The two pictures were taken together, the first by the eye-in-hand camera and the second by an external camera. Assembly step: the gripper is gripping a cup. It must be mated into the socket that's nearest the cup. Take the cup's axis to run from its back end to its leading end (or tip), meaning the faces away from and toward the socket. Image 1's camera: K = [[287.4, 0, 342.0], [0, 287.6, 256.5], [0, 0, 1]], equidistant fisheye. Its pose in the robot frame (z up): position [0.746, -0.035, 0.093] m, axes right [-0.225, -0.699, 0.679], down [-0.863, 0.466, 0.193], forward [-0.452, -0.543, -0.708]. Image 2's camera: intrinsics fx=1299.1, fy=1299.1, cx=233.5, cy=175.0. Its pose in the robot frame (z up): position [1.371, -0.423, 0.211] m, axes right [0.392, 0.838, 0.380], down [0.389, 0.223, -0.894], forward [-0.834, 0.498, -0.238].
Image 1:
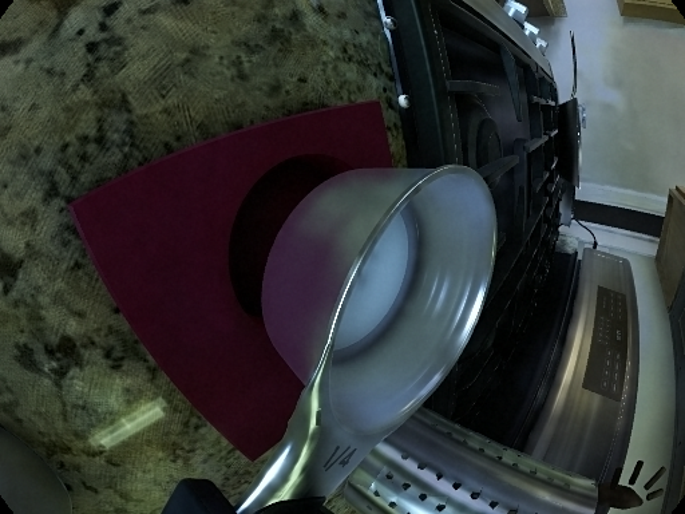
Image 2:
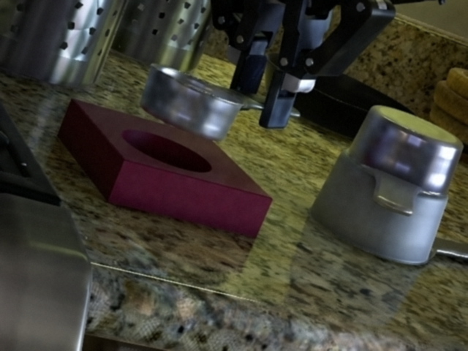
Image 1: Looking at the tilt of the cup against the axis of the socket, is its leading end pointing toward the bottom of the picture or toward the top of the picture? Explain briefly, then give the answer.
Leading end at [354, 275]
20 mm back along its center line: [418, 305]
If it were straight, that would be at [420, 297]
The difference has a component of 8.5 px toward the bottom of the picture
At about 4.68 px/mm, that's 8.5 / 4.68 = 1.8 mm
Its back end leans asin(1.8 / 20) = 5° that way, so its leading end points toward the top of the picture
Final answer: up

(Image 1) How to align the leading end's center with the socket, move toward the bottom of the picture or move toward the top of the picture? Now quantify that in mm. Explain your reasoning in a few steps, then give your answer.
Leading end at [354, 275], socket at [318, 250]
Gap along the axis ≈ 17.5 mm
Pushed straight in, it lands at [313, 261]
Its miss has a component of 12.8 px toward the bottom of the picture
Scale that way ≈ 3.32 px/mm
Offset = 12.8 / 3.32 = 3.9 mm
Final answer: up, 3.9 mm
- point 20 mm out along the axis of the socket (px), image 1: [367, 264]
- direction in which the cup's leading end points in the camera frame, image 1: [-0.65, -0.28, 0.70]
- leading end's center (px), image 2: [180, 123]
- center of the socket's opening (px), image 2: [166, 150]
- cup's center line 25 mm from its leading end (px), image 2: [197, 84]
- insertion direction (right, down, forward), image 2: [-0.38, 0.89, 0.24]
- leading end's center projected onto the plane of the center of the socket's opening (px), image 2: [169, 150]

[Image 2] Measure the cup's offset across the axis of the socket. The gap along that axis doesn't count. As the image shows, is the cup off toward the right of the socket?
Yes

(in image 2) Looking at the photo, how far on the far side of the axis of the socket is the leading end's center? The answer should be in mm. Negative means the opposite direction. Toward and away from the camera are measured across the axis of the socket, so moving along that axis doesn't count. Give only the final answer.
3.6
